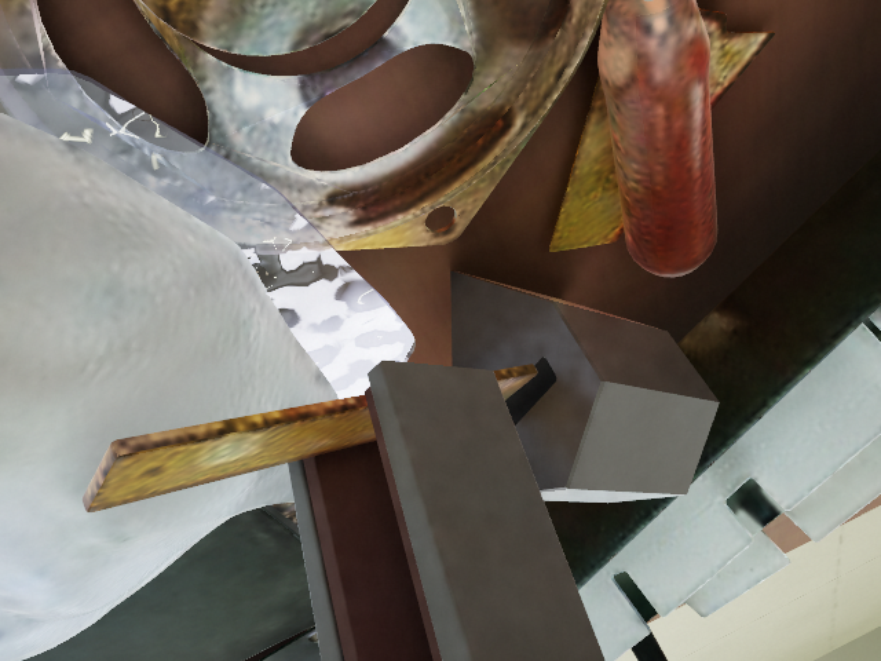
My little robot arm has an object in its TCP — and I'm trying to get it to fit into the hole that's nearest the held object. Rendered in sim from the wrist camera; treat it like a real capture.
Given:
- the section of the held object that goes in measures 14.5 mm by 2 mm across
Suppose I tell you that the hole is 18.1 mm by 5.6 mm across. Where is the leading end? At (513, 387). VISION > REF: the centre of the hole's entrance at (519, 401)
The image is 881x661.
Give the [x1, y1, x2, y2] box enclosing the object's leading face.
[485, 362, 542, 412]
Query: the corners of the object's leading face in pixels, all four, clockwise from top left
(485, 402), (536, 362), (542, 372), (491, 412)
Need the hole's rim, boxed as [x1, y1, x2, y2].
[484, 355, 558, 445]
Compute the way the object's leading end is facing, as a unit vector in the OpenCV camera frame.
[0.68, -0.09, 0.72]
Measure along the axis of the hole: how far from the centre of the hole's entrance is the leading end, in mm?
2 mm
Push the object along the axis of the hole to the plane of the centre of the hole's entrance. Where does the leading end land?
(519, 388)
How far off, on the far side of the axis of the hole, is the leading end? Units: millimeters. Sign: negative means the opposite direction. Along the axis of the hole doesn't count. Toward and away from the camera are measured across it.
1
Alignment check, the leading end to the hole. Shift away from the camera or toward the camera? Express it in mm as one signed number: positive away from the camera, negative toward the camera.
-1
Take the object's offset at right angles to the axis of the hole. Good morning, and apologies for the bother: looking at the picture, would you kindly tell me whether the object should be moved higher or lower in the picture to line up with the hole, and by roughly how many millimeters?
Lower, by 2 mm
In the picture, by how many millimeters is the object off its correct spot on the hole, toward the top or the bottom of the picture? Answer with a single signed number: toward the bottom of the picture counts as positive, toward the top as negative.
-2 mm
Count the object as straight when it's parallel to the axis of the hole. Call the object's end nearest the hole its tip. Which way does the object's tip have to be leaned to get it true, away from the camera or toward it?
Toward
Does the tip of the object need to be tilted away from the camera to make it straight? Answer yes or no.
no
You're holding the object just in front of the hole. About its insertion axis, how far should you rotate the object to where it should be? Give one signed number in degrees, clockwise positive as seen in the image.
-10.3°
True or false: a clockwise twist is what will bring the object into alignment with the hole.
False
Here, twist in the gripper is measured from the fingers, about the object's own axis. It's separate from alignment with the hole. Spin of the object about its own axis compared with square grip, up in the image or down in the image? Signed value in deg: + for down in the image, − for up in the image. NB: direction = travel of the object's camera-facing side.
-1.8
